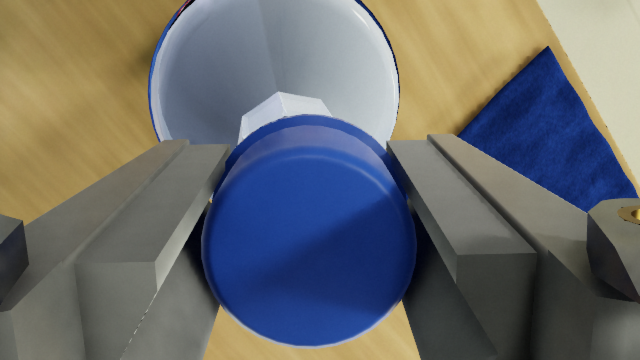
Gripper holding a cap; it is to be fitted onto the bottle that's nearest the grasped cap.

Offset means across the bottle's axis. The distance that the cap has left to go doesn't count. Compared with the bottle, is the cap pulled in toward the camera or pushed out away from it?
Pulled in

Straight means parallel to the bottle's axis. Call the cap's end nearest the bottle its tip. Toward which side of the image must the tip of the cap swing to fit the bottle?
Left

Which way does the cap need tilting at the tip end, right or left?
Left

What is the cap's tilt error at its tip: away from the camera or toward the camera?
The tip is off by 7° away from the camera.

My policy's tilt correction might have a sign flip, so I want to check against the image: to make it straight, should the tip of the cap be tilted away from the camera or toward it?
The tip should be tilted toward the camera.
